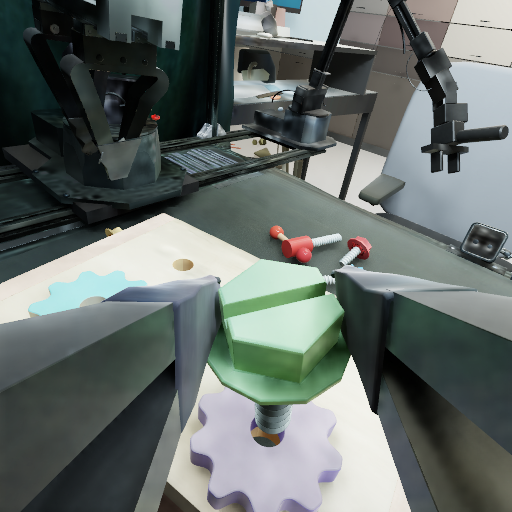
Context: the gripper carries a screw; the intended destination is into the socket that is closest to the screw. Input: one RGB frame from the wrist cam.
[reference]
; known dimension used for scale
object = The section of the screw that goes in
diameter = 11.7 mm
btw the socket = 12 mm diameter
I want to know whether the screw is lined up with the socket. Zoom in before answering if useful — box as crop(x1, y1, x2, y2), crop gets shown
crop(200, 300, 370, 470)
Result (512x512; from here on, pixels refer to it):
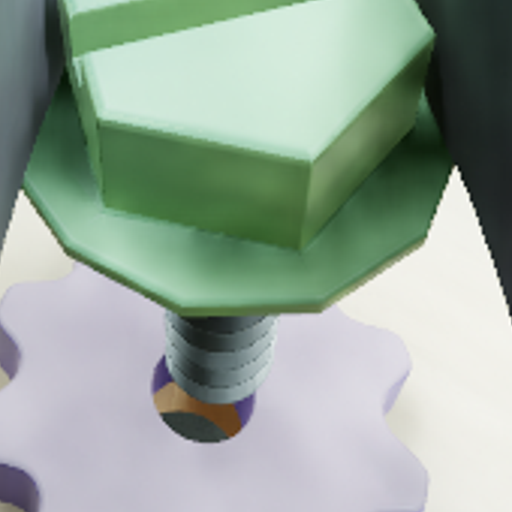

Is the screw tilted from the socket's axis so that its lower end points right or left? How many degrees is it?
6 degrees right

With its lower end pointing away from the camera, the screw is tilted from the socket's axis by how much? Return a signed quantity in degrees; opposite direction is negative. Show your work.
Lower end at (214, 354)
50 mm back along its center line: (228, 67)
If it were straight, that would be at (308, 16)
The difference has a component of 64.7 px towards the camera
At about 8.61 px/mm, that's 64.7 / 8.61 = 7.5 mm
Its top leans asin(7.5 / 50) = 9° that way, so its lower end points away from the camera
=> 9

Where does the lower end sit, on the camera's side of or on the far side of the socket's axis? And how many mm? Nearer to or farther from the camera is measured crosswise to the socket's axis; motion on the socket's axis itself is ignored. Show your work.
Lower end at (214, 354), socket at (203, 389)
Gap along the axis ≈ 10.0 mm
Pushed straight in, it lands at (200, 402)
Its miss has a component of 13.5 px towards the camera
Scale that way ≈ 8.39 px/mm
Offset = 13.5 / 8.39 = 1.6 mm
=> 1.6 mm to the camera's side

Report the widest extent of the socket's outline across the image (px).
108

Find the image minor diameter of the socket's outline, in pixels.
97

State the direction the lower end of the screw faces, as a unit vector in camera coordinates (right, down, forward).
[0.01, 0.75, 0.66]

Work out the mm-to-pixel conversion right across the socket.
8.8

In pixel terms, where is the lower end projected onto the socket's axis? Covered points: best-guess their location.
(216, 340)
